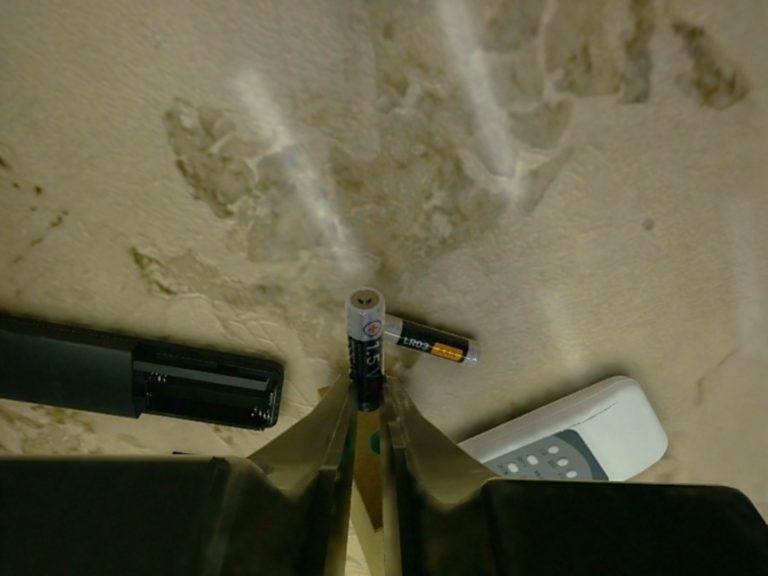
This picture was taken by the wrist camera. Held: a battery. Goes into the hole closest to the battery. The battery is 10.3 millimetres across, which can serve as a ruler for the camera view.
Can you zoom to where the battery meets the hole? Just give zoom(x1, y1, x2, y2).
zoom(280, 250, 490, 460)
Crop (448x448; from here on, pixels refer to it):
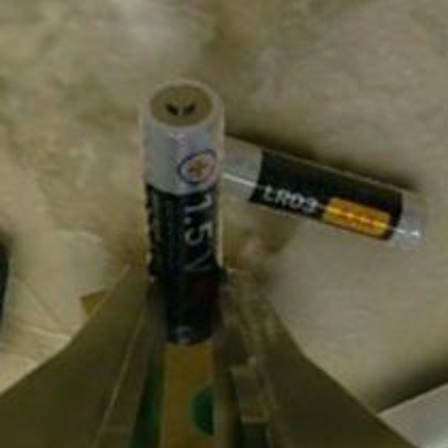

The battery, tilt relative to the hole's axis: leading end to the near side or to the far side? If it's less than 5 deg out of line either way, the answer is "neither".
Far side

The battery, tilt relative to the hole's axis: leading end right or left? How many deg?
0 deg

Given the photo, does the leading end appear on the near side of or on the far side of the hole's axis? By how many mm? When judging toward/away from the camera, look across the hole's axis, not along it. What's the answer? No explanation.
Near side, 2 mm

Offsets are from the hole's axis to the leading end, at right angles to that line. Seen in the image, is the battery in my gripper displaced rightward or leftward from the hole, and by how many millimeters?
Leftward, 6 mm

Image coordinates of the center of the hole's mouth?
x=223, y=410

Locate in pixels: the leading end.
x=185, y=319

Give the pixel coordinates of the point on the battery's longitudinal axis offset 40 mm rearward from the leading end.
x=181, y=123

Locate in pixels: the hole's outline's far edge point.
x=223, y=383

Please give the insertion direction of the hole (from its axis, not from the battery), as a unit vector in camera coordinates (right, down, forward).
[-0.01, 0.85, 0.53]

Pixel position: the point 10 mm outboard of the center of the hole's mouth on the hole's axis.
x=224, y=367

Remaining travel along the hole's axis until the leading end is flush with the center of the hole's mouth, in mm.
23 mm

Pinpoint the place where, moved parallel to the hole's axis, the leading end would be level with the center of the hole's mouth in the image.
x=186, y=421

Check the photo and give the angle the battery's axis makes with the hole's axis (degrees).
9 deg
